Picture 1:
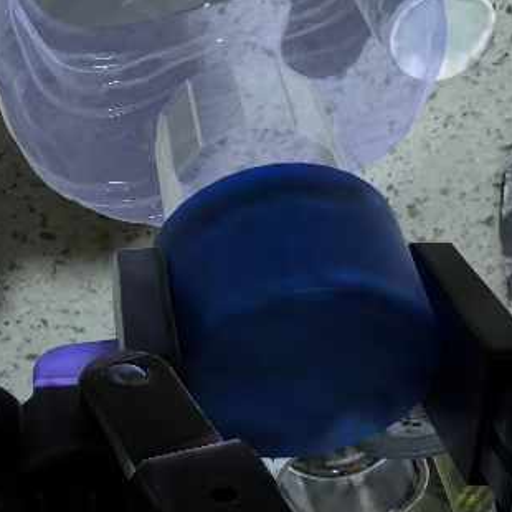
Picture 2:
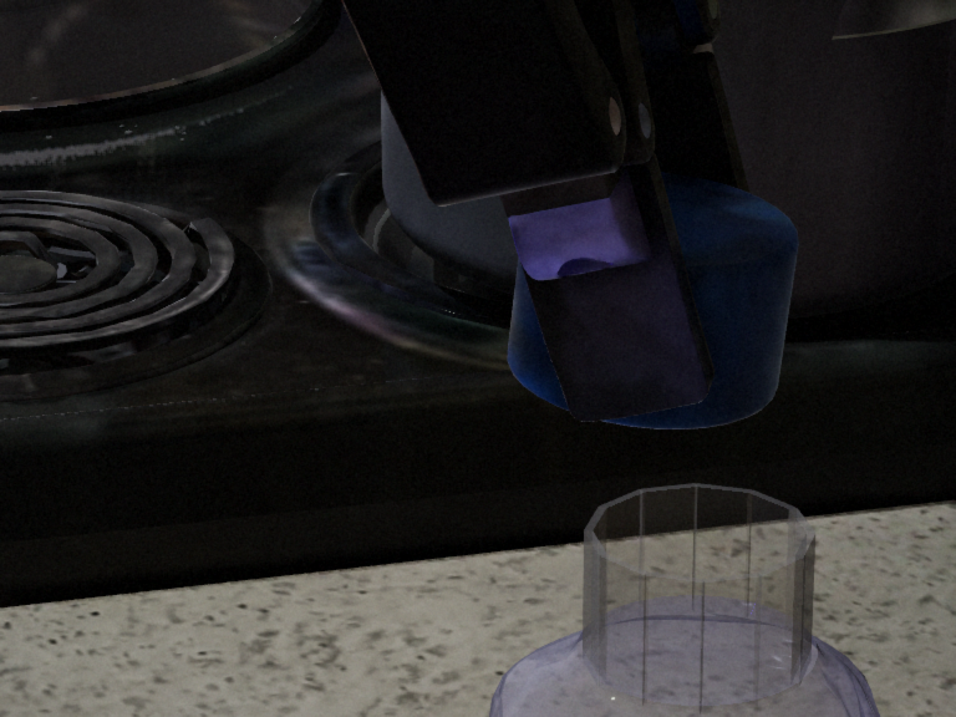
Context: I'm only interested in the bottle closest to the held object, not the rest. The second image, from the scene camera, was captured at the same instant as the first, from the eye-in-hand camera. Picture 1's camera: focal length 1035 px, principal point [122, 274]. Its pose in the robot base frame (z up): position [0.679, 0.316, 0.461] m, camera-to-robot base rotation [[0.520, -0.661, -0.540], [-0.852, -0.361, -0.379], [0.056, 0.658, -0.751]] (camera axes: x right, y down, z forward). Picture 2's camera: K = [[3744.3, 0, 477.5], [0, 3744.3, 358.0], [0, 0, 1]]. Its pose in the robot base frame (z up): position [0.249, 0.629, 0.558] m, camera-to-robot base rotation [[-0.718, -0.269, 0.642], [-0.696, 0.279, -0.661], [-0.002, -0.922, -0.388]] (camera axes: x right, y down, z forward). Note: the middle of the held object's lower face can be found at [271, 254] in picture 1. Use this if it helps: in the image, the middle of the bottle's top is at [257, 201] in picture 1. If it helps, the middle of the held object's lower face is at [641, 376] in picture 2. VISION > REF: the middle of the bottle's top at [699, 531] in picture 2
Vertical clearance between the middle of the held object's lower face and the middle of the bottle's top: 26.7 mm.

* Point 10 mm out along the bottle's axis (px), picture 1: [266, 234]
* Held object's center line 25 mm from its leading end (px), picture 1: [301, 375]
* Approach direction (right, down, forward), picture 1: [-0.06, -0.66, 0.75]
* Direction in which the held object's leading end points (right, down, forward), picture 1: [-0.08, -0.73, 0.68]
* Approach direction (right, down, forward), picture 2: [0.00, 0.92, 0.39]
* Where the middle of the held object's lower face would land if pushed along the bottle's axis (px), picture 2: [638, 533]
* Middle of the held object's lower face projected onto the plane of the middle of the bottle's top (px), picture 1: [247, 161]
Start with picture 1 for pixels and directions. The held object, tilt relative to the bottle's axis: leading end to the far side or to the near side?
Near side
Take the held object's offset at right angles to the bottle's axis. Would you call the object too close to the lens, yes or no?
Yes
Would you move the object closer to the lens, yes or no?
No
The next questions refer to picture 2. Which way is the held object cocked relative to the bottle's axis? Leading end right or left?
Left
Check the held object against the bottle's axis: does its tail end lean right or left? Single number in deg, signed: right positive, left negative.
6.0
